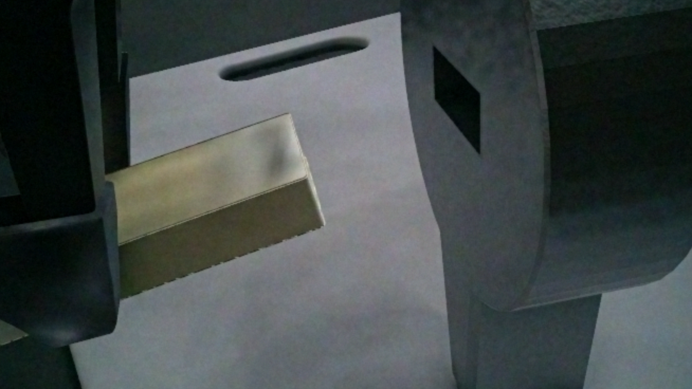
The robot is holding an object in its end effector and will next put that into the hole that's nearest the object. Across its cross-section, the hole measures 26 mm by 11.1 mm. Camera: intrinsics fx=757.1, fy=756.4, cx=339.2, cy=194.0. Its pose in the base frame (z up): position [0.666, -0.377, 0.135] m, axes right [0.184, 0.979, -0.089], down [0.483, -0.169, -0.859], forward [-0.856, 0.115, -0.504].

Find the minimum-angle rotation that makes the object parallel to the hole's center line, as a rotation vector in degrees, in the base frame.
[-11, 0, 1]
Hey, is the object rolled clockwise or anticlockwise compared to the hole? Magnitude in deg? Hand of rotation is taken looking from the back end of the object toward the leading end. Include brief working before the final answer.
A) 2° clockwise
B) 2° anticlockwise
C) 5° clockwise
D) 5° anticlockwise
Across its leading end, its midline runs from (298, 140) to (316, 188)
Matched to the hole, that would run from (298, 140) to (316, 189)
So it's rolled about 2° clockwise
So: A
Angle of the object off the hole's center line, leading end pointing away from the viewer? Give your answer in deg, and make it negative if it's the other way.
-6
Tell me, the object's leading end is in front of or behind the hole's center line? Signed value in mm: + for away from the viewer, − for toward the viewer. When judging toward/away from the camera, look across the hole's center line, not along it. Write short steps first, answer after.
Leading end at (307, 165), hole at (455, 96)
Gap along the axis ≈ 28.1 mm
Pushed straight in, it lands at (466, 138)
Its miss has a component of 5.4 px toward the viewer
Scale that way ≈ 1.64 px/mm
Offset = 5.4 / 1.64 = 3.3 mm
So: -3.3
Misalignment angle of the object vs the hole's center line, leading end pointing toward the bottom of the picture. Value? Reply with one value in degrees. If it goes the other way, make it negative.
-10
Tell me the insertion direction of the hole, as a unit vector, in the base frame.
[0.00, 1.00, 0.00]
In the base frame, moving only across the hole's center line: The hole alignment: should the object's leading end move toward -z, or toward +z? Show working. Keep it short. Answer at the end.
Move toward the bottom of the picture ≈ -7.6 mm, along [0.44, 0.00, -0.90]
Move away from the viewer ≈ 3.3 mm, along [-0.90, 0.00, -0.44]
z: -7.6 × -0.9 + 3.3 × -0.44 = 5.4 mm
So: +z
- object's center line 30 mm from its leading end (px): (140, 223)
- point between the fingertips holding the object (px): (83, 278)
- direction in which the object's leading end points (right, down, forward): [0.94, -0.33, 0.00]
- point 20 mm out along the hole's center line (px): (344, 114)
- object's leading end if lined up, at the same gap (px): (298, 121)
